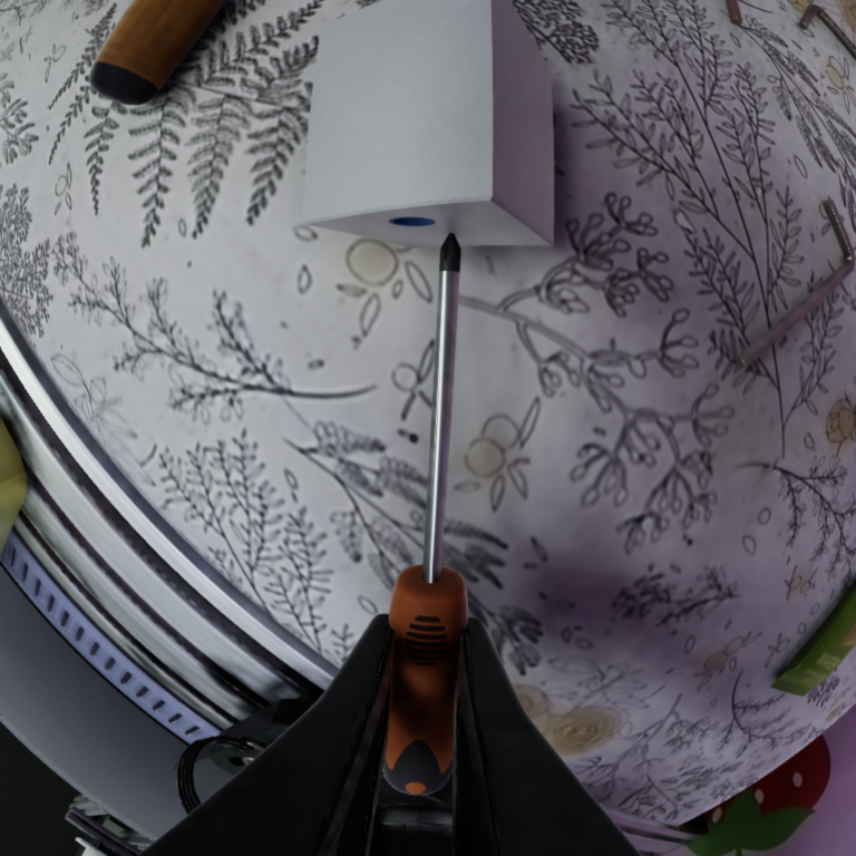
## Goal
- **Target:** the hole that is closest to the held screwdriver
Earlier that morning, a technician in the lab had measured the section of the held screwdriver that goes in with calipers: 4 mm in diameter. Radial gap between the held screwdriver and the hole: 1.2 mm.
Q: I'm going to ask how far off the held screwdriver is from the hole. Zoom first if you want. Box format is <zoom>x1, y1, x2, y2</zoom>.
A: <zoom>370, 150, 580, 360</zoom>
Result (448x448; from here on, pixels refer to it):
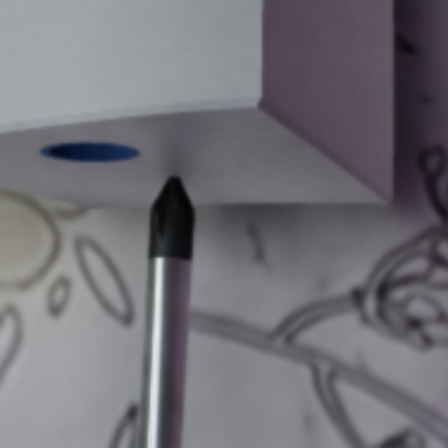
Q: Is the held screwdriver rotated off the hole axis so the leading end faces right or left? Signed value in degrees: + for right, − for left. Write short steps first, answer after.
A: Leading end at (174, 177)
10 mm back along its center line: (168, 285)
If it were straight, that would be at (171, 286)
The difference has a component of 2.9 px left
At about 11.29 px/mm, that's 2.9 / 11.29 = 0.3 mm
Its tail end leans asin(0.3 / 10) = 2° that way, so its leading end points right
Answer: 2
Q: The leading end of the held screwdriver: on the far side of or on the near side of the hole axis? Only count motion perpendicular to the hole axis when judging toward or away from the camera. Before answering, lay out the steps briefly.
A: Leading end at (174, 177), hole at (89, 152)
Gap along the axis ≈ 0.3 mm
Pushed straight in, it lands at (174, 175)
Its miss has a component of 19.9 px to the far side
Scale that way ≈ 2.25 px/mm
Offset = 19.9 / 2.25 = 8.8 mm
Answer: Far side
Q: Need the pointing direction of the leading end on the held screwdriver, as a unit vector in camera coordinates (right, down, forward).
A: [0.05, -0.98, -0.21]
